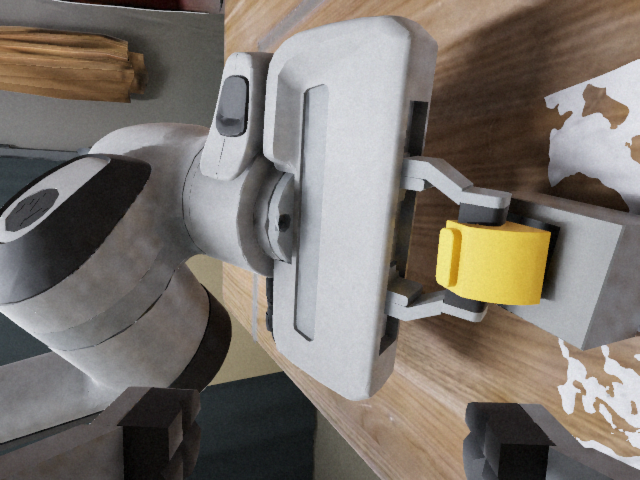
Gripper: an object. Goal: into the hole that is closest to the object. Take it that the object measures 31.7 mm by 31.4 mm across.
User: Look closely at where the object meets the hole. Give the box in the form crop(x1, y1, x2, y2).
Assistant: crop(390, 130, 620, 360)
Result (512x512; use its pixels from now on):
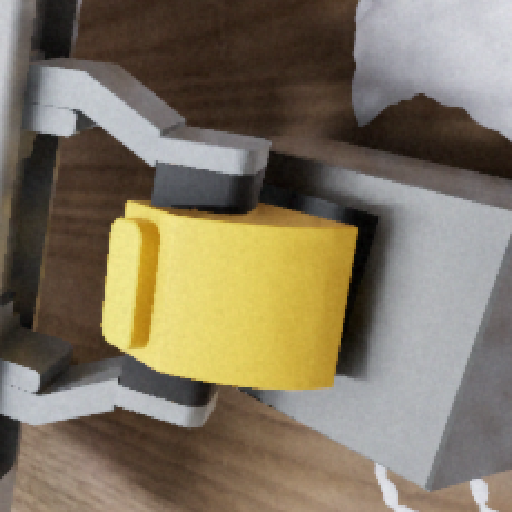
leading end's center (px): (285, 287)
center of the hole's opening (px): (282, 270)
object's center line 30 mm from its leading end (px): (158, 294)
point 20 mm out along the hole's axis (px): (216, 275)
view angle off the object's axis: 48°
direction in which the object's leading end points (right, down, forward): [0.96, -0.03, 0.27]
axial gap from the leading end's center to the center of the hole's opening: 4 mm
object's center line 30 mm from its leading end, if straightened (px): (181, 295)
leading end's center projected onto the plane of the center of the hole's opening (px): (298, 286)
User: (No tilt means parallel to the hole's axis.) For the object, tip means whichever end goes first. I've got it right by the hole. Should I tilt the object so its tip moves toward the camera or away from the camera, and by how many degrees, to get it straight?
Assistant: Tip away from the camera, 12°
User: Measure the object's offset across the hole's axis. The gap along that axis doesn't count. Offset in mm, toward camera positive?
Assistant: 3 mm
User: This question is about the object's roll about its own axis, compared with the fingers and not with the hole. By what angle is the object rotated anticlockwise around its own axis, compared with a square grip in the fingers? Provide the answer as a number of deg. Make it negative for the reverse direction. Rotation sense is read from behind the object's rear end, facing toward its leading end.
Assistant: 6
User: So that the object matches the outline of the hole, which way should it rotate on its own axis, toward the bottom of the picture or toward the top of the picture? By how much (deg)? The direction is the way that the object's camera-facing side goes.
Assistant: down, 5°
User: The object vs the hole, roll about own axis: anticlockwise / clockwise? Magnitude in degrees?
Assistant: anticlockwise, 5°
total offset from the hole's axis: 5 mm
